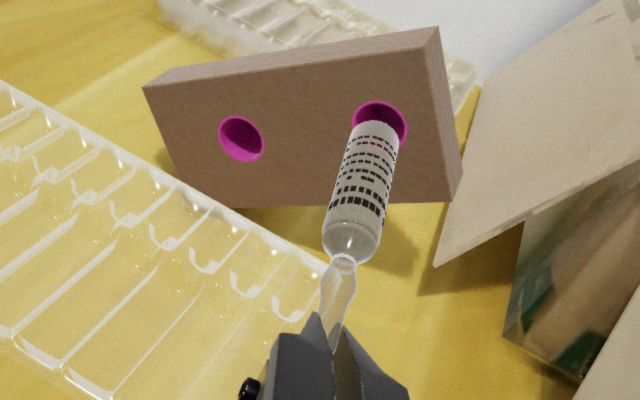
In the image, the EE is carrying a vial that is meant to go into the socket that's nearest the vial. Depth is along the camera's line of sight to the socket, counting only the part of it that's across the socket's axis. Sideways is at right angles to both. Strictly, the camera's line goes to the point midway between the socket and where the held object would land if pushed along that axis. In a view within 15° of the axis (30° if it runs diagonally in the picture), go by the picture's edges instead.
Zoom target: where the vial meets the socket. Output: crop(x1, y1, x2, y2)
crop(290, 80, 520, 310)
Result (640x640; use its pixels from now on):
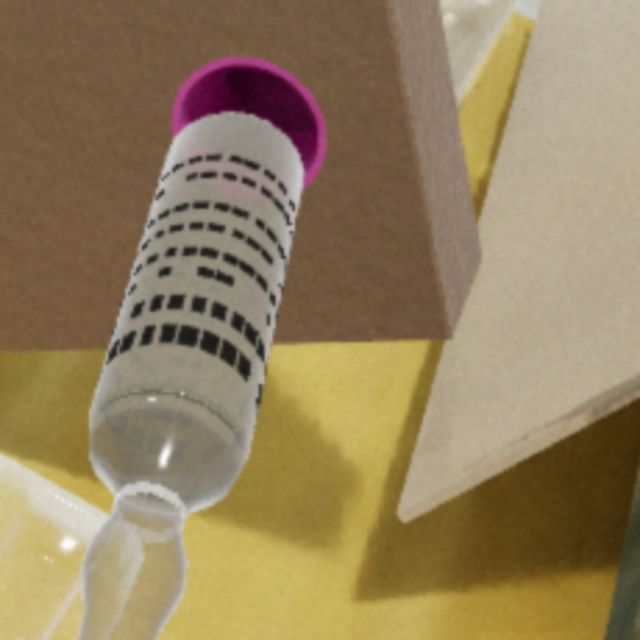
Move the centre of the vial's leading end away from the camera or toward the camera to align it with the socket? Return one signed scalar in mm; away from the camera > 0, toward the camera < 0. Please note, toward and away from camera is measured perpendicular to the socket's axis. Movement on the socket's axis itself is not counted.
-2
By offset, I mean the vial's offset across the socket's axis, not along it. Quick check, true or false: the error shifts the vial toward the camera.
False
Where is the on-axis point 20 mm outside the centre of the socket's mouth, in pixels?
x=200, y=203
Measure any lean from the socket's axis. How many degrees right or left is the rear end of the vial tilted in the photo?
12° right.
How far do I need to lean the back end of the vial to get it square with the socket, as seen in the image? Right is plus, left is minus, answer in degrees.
-12°
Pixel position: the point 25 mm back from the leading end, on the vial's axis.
x=205, y=287
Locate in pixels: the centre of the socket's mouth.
x=248, y=132
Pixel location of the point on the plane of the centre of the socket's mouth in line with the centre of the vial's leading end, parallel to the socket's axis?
x=246, y=147
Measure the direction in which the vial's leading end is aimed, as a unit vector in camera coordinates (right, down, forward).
[0.21, -0.66, 0.72]
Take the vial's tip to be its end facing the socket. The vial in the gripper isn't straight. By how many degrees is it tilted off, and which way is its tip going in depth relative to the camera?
3°, tip toward the camera
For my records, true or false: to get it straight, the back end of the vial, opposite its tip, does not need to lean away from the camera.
True
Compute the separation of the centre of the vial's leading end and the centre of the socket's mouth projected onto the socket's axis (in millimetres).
5
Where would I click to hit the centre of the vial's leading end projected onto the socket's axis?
x=237, y=147
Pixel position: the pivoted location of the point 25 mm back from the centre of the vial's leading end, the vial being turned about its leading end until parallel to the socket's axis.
x=173, y=258
